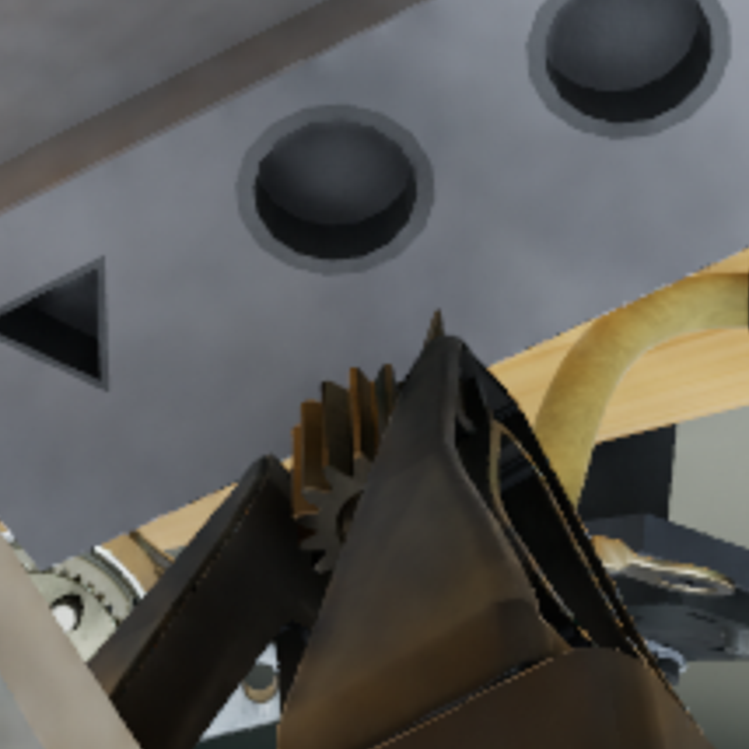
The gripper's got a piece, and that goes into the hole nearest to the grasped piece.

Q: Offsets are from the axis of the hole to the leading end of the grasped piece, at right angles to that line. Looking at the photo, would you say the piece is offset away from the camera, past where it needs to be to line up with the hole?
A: Yes
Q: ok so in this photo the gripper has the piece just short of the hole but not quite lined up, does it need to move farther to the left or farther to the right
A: farther to the left
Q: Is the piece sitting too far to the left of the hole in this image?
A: No
